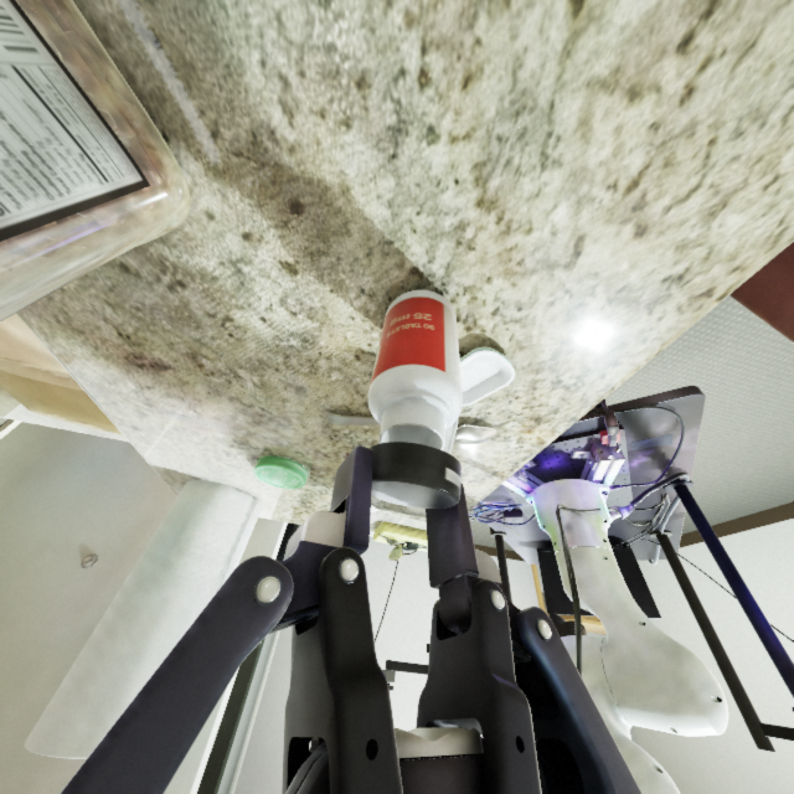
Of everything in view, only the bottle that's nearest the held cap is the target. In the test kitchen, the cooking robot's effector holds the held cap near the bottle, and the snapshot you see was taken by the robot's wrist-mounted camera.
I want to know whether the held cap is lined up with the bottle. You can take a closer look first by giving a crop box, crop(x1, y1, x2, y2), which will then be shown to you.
crop(330, 370, 490, 530)
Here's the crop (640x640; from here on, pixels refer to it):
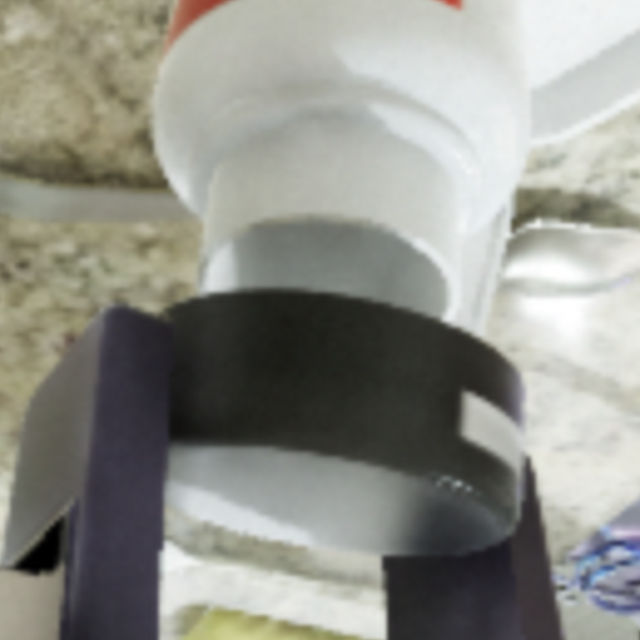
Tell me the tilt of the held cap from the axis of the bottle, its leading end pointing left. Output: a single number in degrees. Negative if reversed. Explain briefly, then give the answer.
Leading end at (331, 367)
10 mm back along its center line: (317, 462)
If it were straight, that would be at (325, 456)
The difference has a component of 7.1 px left
At about 10.05 px/mm, that's 7.1 / 10.05 = 0.7 mm
Its back end leans asin(0.7 / 10) = 4° that way, so its leading end points right
Answer: -4
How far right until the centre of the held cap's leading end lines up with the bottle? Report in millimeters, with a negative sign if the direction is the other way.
-0.9
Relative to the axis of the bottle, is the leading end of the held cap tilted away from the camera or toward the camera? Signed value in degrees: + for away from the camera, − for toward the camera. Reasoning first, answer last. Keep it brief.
If it were straight, the held cap would be seen about 60° from end-on
It's seen about 70° from end-on
Its back end leans 70 - 60 = 10° away from the camera, so its leading end points toward the camera
Answer: -10
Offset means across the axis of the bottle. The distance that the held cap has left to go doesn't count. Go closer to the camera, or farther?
Farther.
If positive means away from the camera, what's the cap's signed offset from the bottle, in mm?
-9.0 mm
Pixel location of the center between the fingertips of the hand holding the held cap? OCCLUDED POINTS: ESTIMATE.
(286, 415)
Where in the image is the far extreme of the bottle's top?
(323, 361)
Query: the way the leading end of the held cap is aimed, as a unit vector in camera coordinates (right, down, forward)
[0.16, -0.83, 0.53]
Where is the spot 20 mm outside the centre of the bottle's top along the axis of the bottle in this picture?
(316, 450)
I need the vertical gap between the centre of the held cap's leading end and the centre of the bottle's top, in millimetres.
14.9 mm
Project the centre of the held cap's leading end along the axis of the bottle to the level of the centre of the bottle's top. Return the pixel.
(338, 250)
